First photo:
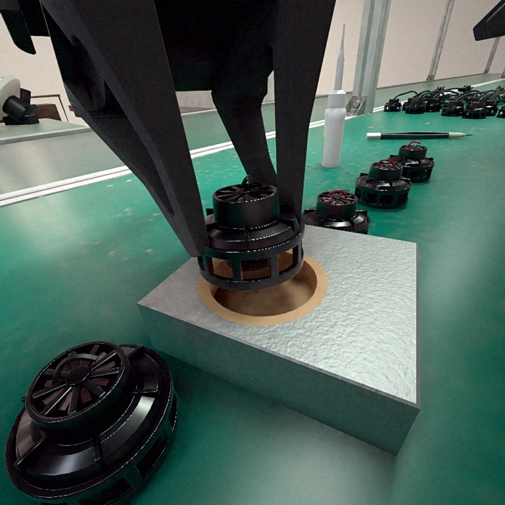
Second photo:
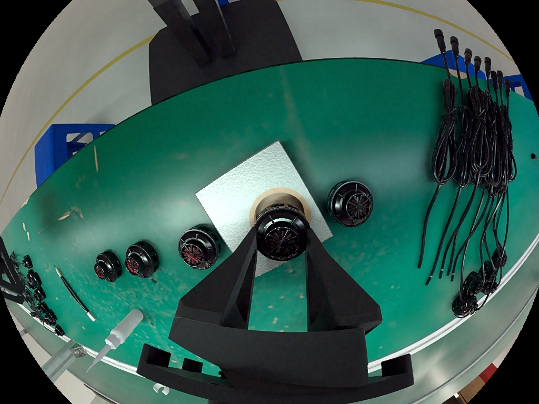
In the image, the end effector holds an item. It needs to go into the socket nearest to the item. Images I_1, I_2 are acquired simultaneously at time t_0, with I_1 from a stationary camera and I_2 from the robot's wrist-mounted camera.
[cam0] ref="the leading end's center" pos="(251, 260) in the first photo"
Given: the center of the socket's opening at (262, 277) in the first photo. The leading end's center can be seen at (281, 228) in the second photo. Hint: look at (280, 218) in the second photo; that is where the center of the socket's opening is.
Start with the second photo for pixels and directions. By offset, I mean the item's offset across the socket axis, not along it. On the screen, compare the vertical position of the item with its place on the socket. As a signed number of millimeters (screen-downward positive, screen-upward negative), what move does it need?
-6 mm

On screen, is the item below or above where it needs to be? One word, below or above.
below

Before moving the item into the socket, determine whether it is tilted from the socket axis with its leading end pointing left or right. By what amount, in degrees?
1° right

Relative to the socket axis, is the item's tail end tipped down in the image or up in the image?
down

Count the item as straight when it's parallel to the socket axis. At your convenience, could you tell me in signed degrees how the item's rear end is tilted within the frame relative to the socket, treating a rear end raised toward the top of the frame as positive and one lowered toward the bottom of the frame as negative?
-4°
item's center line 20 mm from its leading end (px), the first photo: (246, 208)
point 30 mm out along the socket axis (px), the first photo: (259, 199)
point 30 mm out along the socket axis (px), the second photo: (281, 230)
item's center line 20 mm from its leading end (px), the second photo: (282, 239)
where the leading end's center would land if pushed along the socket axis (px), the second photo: (281, 226)
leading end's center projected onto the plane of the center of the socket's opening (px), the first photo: (251, 270)
